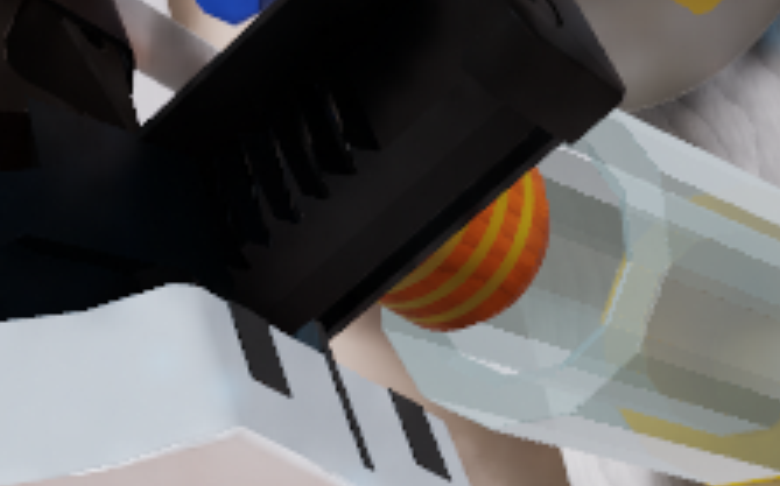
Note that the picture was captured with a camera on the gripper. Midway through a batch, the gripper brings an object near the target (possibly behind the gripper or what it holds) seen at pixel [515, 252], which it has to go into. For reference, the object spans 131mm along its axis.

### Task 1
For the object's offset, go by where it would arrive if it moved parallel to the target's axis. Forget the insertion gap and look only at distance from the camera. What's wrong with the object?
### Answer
Too close to the camera.
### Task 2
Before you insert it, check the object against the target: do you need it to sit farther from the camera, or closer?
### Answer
Farther
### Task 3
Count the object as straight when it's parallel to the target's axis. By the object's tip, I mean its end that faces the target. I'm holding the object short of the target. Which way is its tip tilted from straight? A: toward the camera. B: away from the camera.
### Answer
A
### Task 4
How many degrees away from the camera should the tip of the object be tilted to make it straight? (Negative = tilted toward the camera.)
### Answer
8°
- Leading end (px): (483, 246)
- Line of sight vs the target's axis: 35°
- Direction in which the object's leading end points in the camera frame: [0.68, 0.45, 0.58]
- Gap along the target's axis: 13.5 mm
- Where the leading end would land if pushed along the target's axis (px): (539, 267)
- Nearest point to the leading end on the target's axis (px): (458, 231)
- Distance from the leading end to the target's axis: 4.6 mm
